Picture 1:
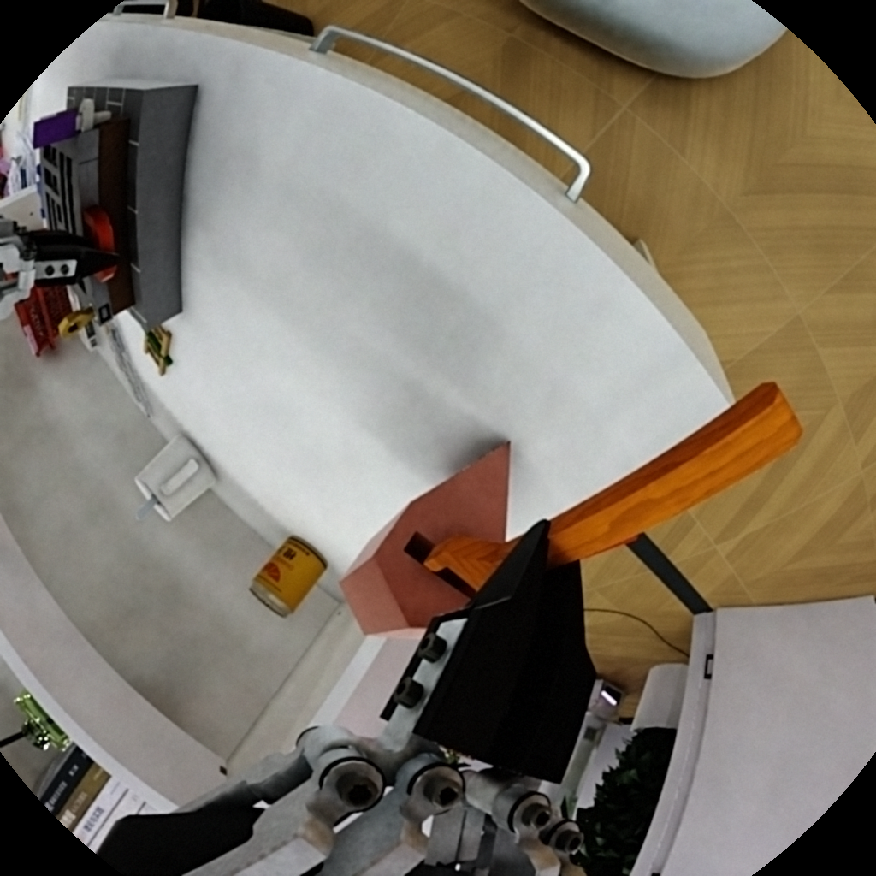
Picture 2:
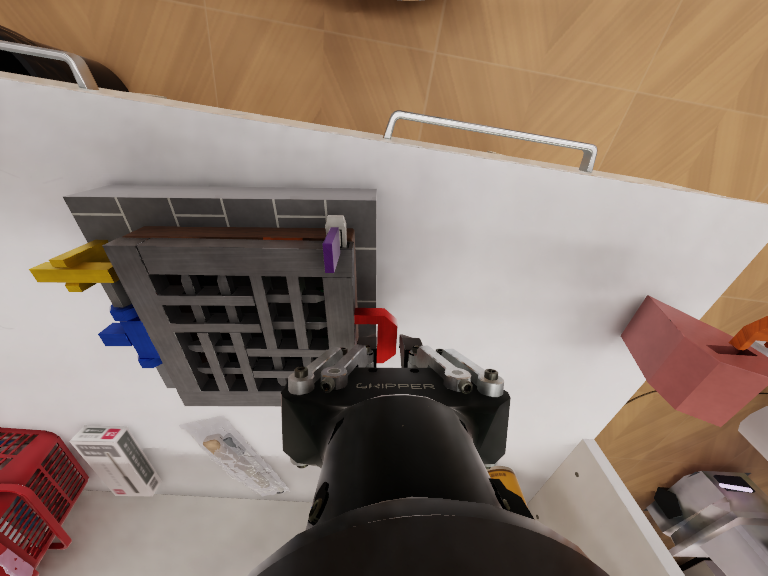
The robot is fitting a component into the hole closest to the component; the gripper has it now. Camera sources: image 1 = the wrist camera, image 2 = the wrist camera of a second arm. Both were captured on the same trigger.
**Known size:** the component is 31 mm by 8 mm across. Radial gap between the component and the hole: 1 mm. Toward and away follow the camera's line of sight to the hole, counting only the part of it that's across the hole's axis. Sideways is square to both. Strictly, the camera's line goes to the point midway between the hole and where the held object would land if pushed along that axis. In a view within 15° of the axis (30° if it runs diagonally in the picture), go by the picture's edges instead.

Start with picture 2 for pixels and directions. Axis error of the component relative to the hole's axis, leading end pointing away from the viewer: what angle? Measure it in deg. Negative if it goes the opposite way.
0
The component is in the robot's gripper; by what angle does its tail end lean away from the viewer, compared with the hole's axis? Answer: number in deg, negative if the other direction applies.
0
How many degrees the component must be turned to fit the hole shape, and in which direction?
4° counterclockwise
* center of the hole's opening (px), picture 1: (444, 565)
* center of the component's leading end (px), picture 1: (460, 582)
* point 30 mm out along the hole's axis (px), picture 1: (489, 543)
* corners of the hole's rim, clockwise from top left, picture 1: (416, 530), (482, 579), (472, 600), (403, 550)
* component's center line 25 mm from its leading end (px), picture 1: (501, 566)
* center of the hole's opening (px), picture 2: (731, 350)
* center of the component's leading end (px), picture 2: (753, 348)
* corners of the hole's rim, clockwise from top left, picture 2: (705, 344), (744, 347), (758, 356), (718, 353)
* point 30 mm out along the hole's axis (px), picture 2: (760, 319)
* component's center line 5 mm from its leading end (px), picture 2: (759, 343)
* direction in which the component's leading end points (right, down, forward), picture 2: [-0.09, 0.85, 0.52]
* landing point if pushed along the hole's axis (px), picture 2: (746, 355)
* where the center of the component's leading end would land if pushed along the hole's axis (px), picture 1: (450, 586)
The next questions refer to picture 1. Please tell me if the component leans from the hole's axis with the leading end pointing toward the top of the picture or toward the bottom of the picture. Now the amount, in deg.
0°
